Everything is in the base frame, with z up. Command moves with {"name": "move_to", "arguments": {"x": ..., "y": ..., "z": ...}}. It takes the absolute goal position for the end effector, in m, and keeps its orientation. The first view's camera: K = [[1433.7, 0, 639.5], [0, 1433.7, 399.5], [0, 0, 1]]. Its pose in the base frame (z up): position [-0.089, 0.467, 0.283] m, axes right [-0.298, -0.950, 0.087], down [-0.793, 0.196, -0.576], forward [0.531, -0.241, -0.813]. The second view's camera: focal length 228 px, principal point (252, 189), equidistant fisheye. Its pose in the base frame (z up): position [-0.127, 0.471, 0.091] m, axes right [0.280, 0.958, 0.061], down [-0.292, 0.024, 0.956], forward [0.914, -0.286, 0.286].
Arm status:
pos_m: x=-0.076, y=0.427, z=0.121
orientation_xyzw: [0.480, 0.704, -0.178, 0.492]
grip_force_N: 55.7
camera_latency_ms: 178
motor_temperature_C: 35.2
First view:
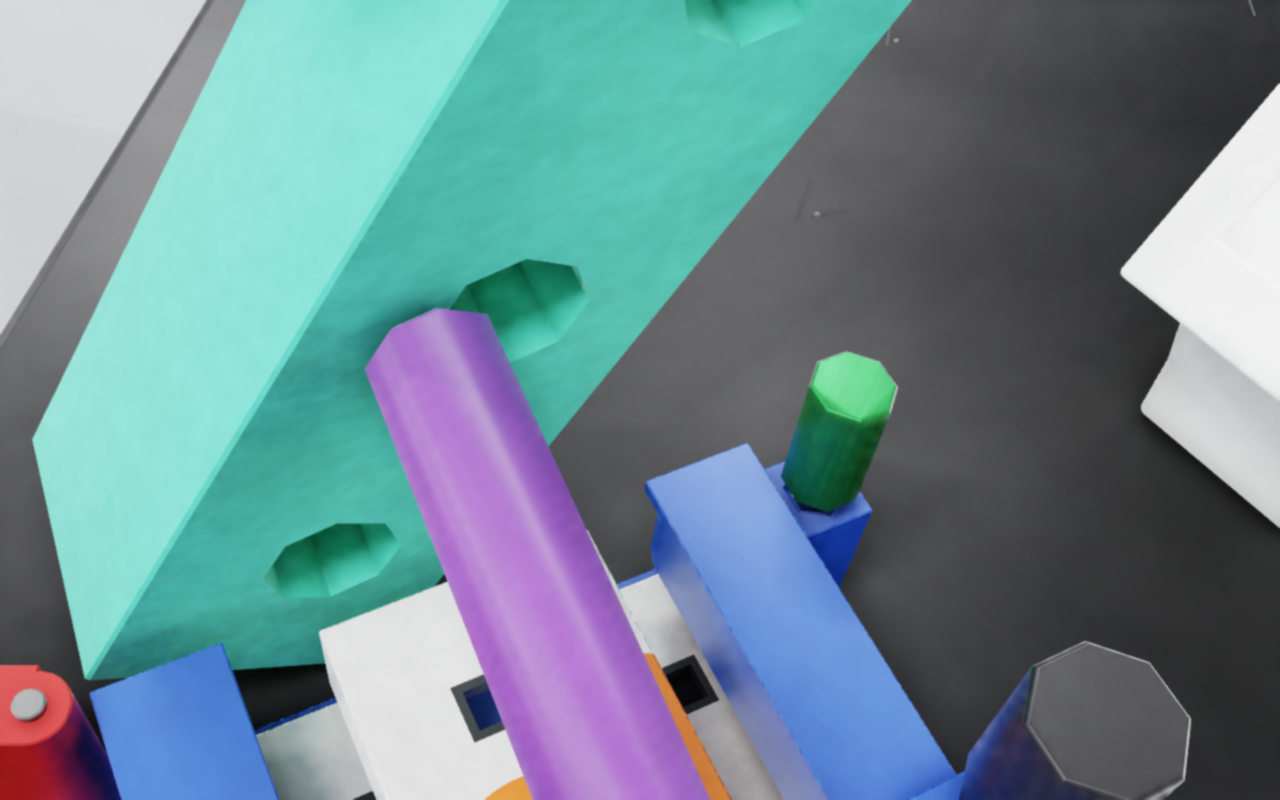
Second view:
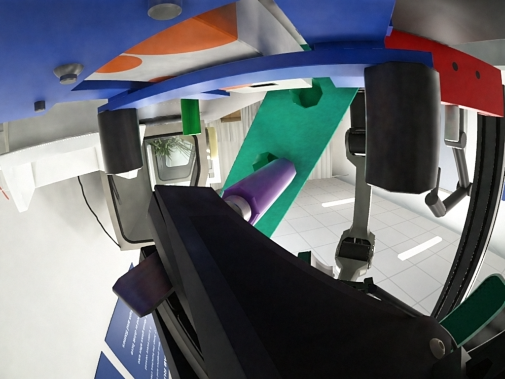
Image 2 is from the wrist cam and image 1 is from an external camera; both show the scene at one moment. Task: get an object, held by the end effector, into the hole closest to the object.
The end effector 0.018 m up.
{"name": "move_to", "arguments": {"x": -0.076, "y": 0.427, "z": 0.139}}
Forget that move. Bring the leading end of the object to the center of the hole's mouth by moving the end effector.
{"name": "move_to", "arguments": {"x": -0.072, "y": 0.414, "z": 0.119}}
